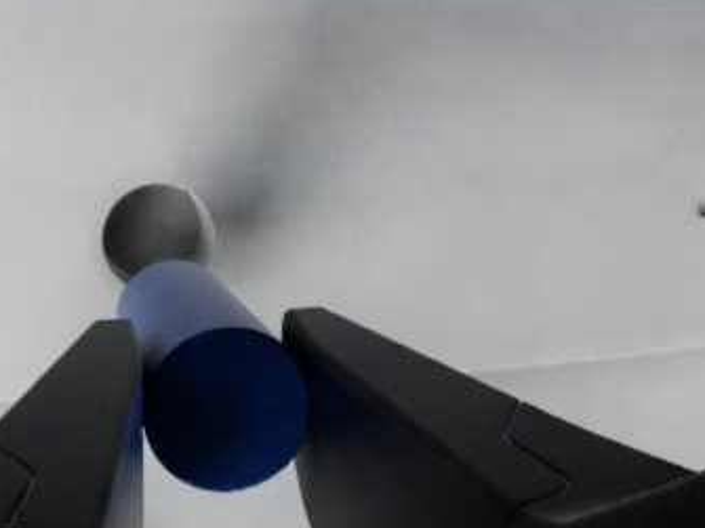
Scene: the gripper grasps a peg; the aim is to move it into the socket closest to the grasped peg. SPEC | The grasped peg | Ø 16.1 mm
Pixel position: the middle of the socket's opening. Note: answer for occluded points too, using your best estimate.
(158, 239)
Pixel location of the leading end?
(173, 316)
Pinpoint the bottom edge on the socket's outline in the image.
(158, 294)
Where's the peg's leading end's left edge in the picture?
(115, 317)
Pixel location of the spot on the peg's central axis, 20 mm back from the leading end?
(191, 346)
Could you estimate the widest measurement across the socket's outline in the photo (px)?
111
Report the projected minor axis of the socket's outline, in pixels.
108
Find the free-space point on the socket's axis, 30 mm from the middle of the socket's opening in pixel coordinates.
(182, 271)
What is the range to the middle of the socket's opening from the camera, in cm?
15.8 cm
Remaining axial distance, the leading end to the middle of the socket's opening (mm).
Can't tell exactly when looking along the axis: about 3 to 19 mm. A side view would settle it.
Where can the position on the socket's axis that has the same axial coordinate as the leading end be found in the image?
(168, 252)
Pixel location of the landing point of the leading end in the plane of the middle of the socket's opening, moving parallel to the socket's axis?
(163, 298)
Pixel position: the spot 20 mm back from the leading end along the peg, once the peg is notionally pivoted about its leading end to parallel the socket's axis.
(191, 351)
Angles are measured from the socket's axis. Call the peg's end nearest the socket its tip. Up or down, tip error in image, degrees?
Down 1.5°
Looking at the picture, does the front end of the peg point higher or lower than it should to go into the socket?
lower
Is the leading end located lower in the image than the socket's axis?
Yes
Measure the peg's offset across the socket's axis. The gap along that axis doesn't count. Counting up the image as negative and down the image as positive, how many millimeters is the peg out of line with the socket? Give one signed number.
+9 mm
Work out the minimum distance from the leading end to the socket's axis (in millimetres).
9
